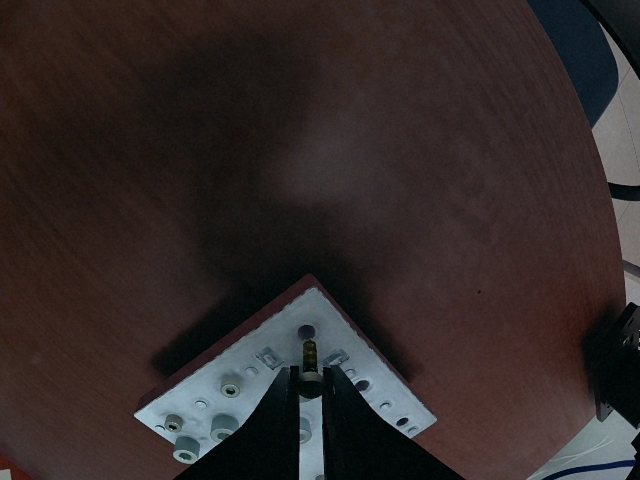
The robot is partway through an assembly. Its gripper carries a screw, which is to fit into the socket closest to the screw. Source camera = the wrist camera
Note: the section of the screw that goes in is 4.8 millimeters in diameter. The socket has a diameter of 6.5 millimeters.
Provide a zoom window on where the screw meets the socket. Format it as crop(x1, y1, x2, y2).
crop(260, 300, 360, 400)
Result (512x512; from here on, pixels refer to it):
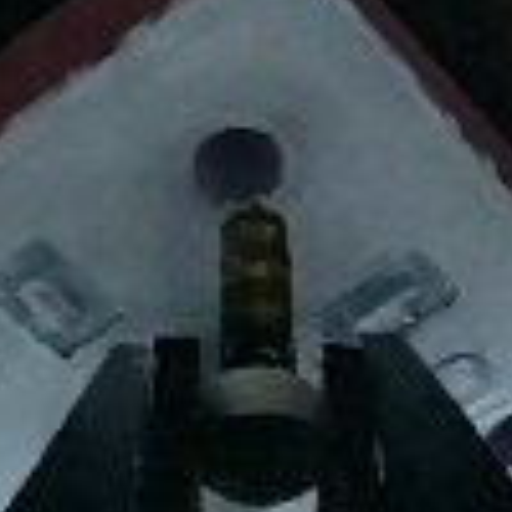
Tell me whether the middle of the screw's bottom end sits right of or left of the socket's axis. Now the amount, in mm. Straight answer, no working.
0.3 mm right
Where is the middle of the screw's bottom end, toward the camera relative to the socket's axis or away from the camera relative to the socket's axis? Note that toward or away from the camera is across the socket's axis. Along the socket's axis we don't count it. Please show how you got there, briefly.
Leading end at (253, 222), socket at (237, 167)
Gap along the axis ≈ 3.3 mm
Pushed straight in, it lands at (247, 196)
Its miss has a component of 30.7 px away from the camera
Scale that way ≈ 11.15 px/mm
Offset = 30.7 / 11.15 = 2.8 mm
Final answer: away
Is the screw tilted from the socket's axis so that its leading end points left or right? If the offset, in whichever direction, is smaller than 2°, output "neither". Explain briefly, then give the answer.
Leading end at (253, 222)
20 mm back along its center line: (258, 410)
If it were straight, that would be at (294, 405)
The difference has a component of 36.0 px left
At about 16.35 px/mm, that's 36.0 / 16.35 = 2.2 mm
Its rear end leans asin(2.2 / 20) = 6° that way, so its leading end points right
Final answer: right
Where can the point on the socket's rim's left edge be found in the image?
(192, 176)
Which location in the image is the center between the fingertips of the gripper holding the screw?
(260, 416)
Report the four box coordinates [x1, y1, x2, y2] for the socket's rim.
[192, 129, 281, 203]
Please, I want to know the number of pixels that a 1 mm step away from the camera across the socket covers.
11.3
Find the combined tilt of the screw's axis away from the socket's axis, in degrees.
6
